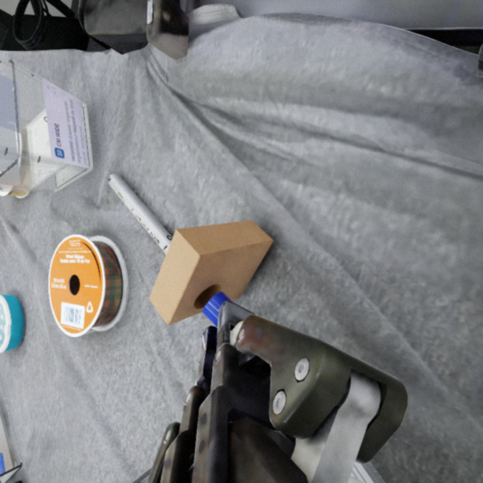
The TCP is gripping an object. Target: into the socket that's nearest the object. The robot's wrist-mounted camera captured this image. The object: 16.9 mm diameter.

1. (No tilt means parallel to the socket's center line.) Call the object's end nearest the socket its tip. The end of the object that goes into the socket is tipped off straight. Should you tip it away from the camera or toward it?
away
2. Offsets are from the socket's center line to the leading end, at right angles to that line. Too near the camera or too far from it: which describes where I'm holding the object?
Too near the camera.
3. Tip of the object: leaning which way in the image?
Left
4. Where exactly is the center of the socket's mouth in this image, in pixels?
(207, 296)
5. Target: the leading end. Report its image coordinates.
(212, 302)
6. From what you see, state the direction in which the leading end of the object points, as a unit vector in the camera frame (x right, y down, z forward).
[-0.73, -0.61, 0.30]
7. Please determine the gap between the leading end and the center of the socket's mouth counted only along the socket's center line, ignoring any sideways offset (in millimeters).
8 mm
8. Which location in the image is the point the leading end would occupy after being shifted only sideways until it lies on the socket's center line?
(215, 305)
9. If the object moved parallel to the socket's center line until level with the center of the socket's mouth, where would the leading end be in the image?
(204, 292)
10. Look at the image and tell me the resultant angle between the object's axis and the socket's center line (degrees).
10°
